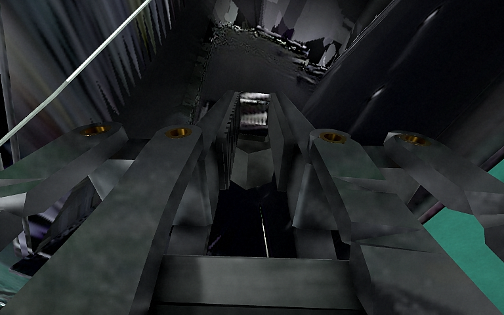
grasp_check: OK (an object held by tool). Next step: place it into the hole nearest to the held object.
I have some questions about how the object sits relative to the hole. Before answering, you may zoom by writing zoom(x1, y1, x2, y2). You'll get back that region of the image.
zoom(200, 80, 300, 180)
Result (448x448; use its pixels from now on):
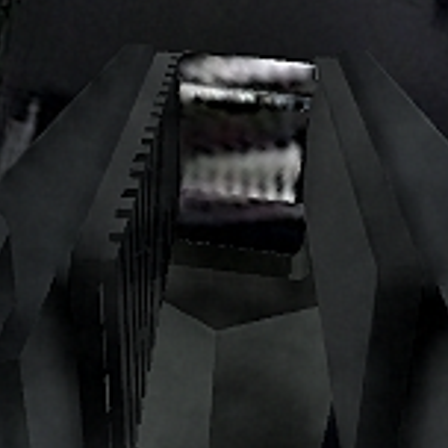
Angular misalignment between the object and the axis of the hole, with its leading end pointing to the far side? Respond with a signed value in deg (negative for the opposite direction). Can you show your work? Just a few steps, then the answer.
Leading end at (236, 229)
20 mm back along its center line: (248, 111)
If it were straight, that would be at (246, 103)
The difference has a component of 7.1 px to the near side
At about 3.58 px/mm, that's 7.1 / 3.58 = 2.0 mm
Its tail end leans asin(2.0 / 20) = 6° that way, so its leading end points to the far side
Answer: 6
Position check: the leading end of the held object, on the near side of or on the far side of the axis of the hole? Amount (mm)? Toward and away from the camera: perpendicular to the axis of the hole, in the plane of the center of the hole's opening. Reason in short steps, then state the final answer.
Leading end at (236, 229), hole at (234, 241)
Gap along the axis ≈ 2.5 mm
Pushed straight in, it lands at (235, 242)
Its miss has a component of 1.4 px to the near side
Scale that way ≈ 3.91 px/mm
Offset = 1.4 / 3.91 = 0.4 mm
Answer: near side, 0.4 mm
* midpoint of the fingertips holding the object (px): (244, 134)
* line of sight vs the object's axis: 49°
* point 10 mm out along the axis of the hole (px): (238, 183)
